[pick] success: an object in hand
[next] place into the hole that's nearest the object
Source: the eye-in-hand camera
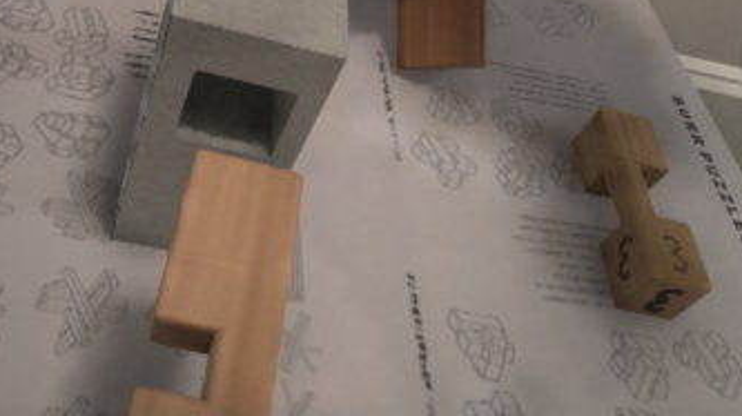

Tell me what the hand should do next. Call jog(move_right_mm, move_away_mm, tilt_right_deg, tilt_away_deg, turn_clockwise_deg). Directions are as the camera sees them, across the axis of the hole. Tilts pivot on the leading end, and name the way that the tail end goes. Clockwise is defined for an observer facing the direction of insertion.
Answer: jog(-2.6, 4.4, 5, -1, 4)
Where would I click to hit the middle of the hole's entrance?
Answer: (234, 116)
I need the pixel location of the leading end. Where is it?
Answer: (241, 189)
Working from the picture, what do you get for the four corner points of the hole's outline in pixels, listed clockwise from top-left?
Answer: (195, 69), (299, 94), (269, 158), (173, 137)
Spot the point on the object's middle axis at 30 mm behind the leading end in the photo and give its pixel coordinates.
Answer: (208, 351)
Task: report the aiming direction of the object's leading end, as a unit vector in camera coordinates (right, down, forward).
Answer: [0.12, -0.72, 0.68]
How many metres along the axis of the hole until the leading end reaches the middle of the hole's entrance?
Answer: 0.0209 m
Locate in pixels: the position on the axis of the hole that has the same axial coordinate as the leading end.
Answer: (225, 203)
